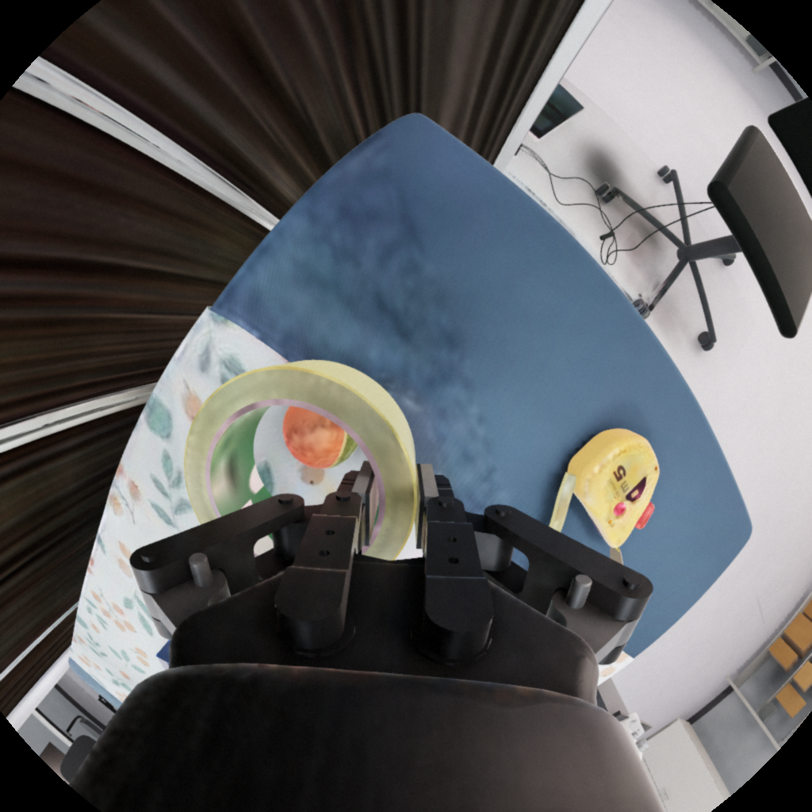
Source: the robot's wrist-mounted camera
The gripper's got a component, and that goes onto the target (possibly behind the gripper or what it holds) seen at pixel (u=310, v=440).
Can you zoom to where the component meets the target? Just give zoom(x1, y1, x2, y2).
zoom(150, 250, 450, 550)
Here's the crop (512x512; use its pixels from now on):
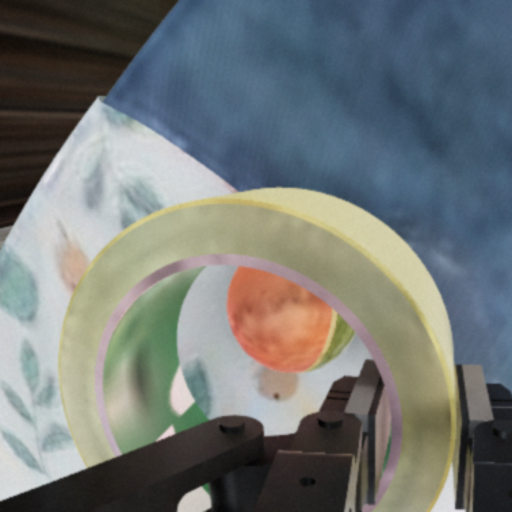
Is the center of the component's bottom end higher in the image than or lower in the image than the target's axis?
lower
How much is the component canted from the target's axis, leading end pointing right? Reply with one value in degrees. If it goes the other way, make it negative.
0
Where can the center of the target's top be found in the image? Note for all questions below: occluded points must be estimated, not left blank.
(275, 325)
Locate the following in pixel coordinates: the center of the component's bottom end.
(285, 356)
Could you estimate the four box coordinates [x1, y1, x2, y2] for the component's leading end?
[138, 187, 453, 497]
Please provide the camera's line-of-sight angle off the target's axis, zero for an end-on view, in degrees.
24
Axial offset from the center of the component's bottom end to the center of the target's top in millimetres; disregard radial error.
10.3 mm
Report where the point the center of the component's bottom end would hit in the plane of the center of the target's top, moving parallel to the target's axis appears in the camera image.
(293, 345)
